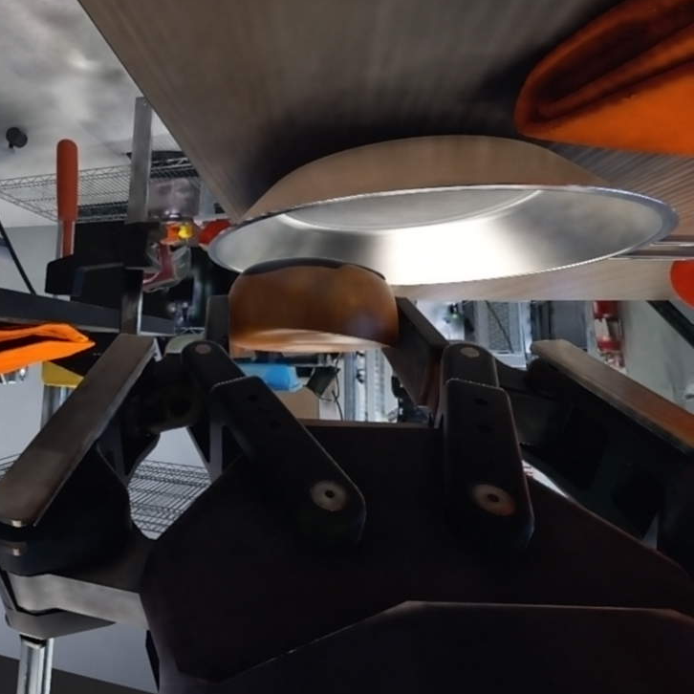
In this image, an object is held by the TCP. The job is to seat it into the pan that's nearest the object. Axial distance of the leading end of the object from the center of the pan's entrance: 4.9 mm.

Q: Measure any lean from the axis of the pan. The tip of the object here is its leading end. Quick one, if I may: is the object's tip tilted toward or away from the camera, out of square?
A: Away
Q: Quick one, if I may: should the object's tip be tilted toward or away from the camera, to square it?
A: Toward
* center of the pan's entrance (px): (398, 256)
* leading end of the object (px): (309, 271)
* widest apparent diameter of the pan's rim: 444 px
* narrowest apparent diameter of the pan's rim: 88 px
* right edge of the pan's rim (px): (629, 247)
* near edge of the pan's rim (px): (427, 193)
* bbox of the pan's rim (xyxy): [216, 191, 659, 283]
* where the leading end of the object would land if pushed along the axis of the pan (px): (309, 258)
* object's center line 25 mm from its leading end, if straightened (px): (309, 338)
